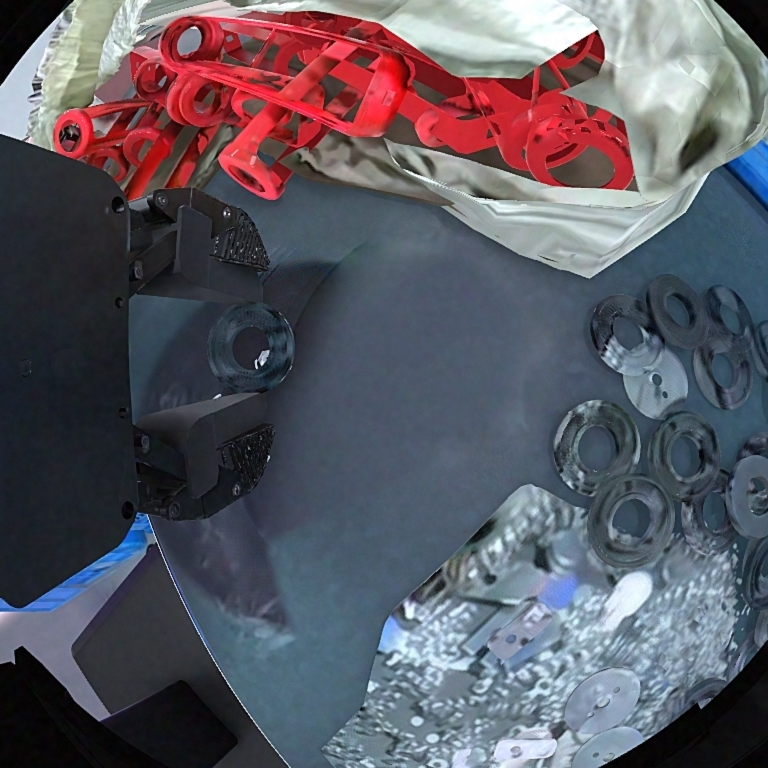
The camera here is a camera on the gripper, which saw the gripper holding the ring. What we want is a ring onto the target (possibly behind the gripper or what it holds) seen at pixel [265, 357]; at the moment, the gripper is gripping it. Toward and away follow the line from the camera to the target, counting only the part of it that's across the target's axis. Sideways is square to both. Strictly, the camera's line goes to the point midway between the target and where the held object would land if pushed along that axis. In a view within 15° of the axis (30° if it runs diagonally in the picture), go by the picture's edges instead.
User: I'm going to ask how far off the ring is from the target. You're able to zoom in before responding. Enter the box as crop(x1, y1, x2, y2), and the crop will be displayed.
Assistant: crop(180, 270, 310, 400)
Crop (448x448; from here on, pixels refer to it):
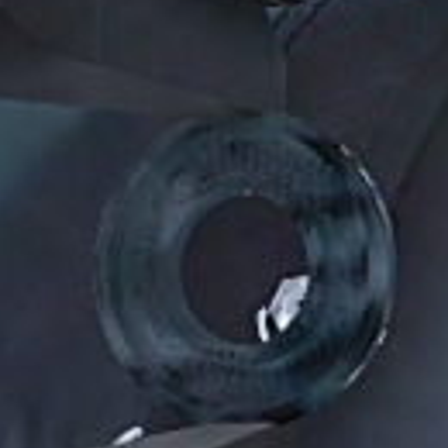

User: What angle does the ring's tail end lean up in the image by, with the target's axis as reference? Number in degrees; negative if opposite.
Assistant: -12

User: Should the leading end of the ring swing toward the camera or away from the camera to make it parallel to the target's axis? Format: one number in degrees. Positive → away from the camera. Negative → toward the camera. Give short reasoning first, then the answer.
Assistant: Leading end at [248, 269]
10 mm back along its center line: [223, 269]
If it were straight, that would be at [216, 245]
The difference has a component of 17.3 px toward the camera
At about 5.38 px/mm, that's 17.3 / 5.38 = 3.2 mm
Its tail end leans asin(3.2 / 10) = 19° that way, so its leading end points away from the camera
Final answer: -19

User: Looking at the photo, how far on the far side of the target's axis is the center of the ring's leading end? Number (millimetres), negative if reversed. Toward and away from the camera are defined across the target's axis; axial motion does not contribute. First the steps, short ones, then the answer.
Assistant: Leading end at [248, 269], target at [296, 301]
Gap along the axis ≈ 10.7 mm
Pushed straight on, it lands at [280, 293]
Its miss has a component of 17.6 px away from the camera
Scale that way ≈ 5.18 px/mm
Offset = 17.6 / 5.18 = 3.4 mm
Final answer: 3.4
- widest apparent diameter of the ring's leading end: 310 px
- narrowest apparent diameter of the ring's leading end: 283 px
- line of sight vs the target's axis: 34 degrees
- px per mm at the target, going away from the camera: 5.2
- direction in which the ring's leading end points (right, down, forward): [0.02, -0.09, 1.00]
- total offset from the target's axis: 3.4 mm
